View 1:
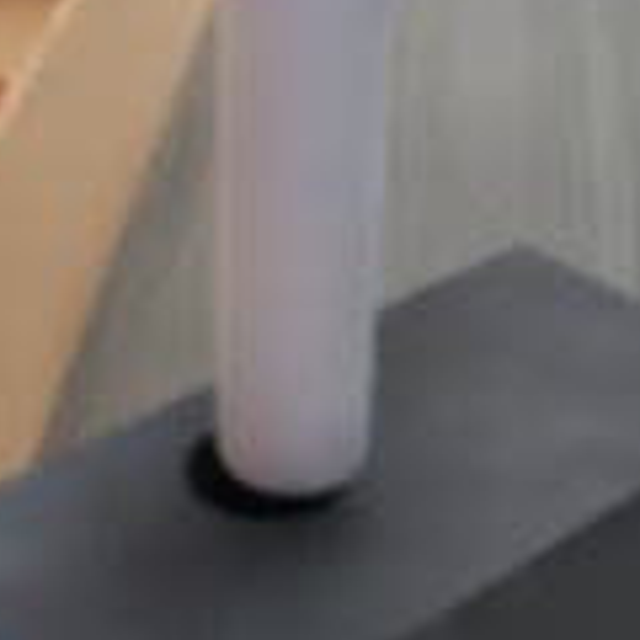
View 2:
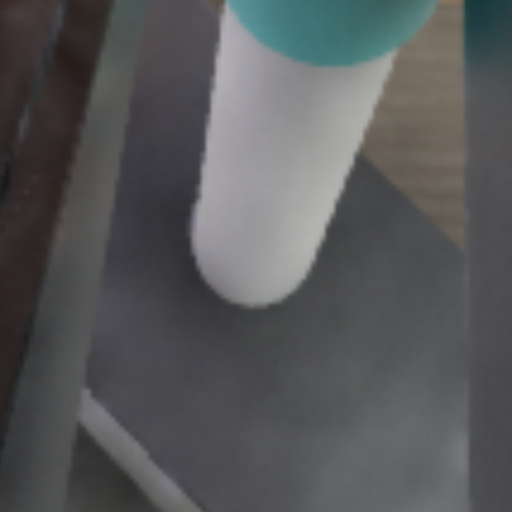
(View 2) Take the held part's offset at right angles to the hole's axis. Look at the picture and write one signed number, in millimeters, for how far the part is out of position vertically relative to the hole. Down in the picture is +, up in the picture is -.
+1.7 mm

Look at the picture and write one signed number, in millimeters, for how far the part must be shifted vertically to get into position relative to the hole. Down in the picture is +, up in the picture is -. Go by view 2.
-1.7 mm

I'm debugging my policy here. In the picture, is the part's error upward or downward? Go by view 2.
Downward
